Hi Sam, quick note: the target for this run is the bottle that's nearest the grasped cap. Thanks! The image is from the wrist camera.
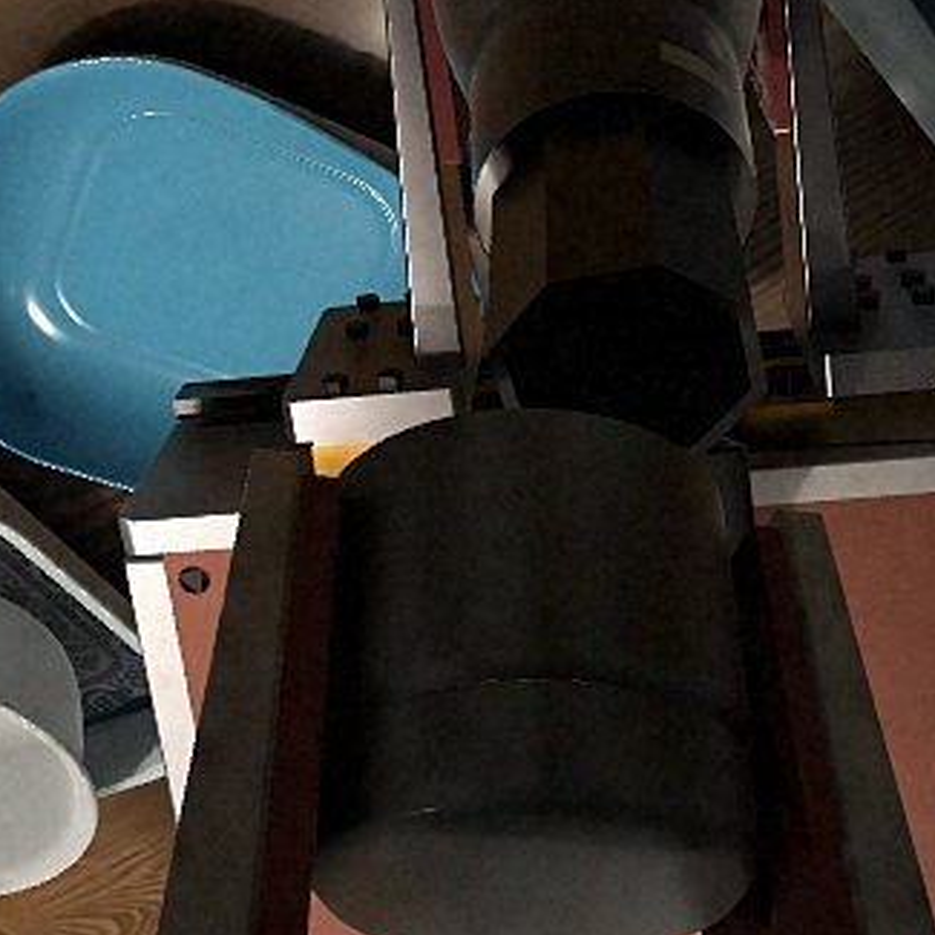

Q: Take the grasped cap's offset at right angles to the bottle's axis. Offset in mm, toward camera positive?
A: 3.1 mm
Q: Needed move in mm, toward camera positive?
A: -3.1 mm
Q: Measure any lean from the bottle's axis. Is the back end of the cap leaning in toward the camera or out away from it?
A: away
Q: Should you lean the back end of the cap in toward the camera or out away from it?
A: toward
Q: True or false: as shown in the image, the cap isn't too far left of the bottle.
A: False
